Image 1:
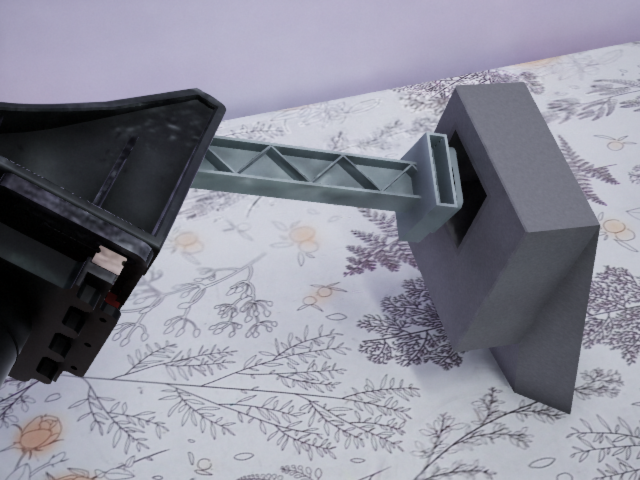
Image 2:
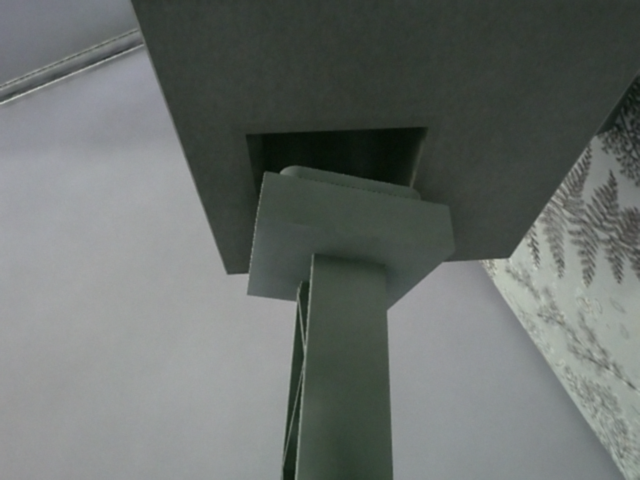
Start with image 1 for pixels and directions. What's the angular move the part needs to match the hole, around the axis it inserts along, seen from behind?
12.5 degrees counterclockwise
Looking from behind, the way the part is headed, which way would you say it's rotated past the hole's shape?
Clockwise.
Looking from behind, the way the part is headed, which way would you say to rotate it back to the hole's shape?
Counterclockwise.
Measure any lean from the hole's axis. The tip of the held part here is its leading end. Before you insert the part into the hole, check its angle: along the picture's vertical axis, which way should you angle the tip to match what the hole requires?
Up
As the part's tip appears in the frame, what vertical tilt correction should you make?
Tip tilted up
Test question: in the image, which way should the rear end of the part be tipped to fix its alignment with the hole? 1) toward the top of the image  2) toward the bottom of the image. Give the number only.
2
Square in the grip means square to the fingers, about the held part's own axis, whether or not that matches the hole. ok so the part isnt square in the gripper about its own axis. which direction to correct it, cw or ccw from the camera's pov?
ccw
